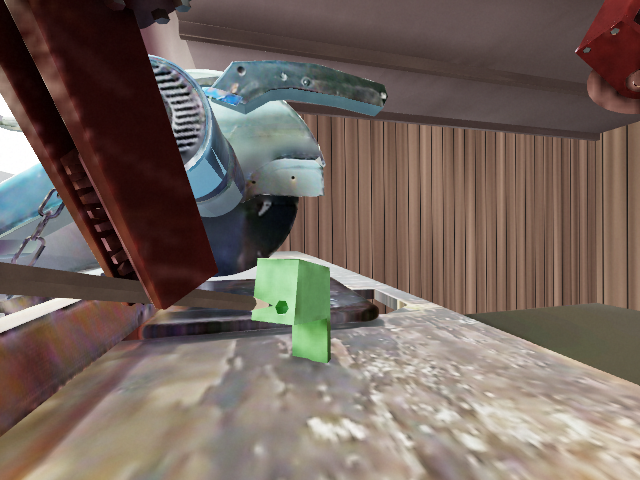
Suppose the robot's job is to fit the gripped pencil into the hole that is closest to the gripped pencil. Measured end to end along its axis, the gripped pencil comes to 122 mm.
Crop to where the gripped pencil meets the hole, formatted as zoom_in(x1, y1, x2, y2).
zoom_in(200, 250, 300, 350)
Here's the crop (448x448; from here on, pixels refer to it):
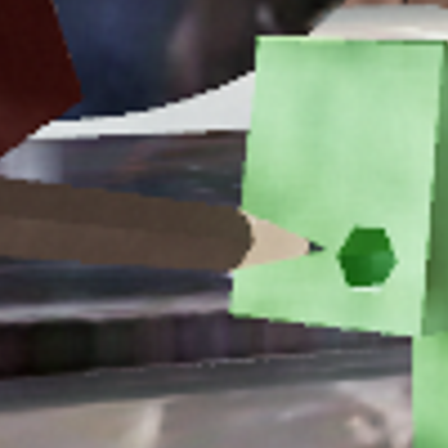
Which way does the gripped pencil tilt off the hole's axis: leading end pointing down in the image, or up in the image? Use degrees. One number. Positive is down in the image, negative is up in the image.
+5
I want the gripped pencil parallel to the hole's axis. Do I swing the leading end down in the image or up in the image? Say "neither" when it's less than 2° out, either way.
Up
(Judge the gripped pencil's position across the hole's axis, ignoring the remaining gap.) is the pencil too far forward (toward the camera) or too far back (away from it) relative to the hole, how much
too far back, 2.2 mm
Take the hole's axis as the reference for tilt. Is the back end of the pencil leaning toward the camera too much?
No
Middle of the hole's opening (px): (366, 258)
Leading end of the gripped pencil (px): (322, 249)
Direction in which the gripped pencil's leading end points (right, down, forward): [0.43, 0.27, 0.86]
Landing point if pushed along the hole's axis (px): (349, 247)
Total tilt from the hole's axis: 7°
